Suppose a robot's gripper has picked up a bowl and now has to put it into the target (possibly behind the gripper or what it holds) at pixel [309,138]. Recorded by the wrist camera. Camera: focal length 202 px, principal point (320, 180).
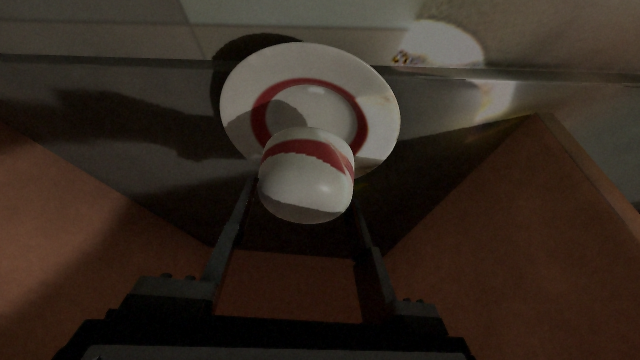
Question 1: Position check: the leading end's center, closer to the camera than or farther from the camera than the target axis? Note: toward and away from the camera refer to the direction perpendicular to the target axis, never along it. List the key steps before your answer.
Leading end at (309, 160), target at (309, 138)
Gap along the axis ≈ 33.1 mm
Pushed straight in, it lands at (312, 133)
Its miss has a component of 5.4 px closer to the camera
Scale that way ≈ 0.74 px/mm
Offset = 5.4 / 0.74 = 7.3 mm
Final answer: closer

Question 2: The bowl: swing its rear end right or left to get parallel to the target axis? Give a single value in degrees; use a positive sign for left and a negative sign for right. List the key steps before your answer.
Leading end at (309, 160)
50 mm back along its center line: (302, 212)
If it were straight, that would be at (301, 212)
The difference has a component of 1.4 px right
At about 1.36 px/mm, that's 1.4 / 1.36 = 1.0 mm
Its rear end leans asin(1.0 / 50) = 1° that way, so its leading end points left
Final answer: +1
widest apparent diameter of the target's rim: 167 px
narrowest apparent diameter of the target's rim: 125 px
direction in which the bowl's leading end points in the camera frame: [0.06, -0.83, 0.56]
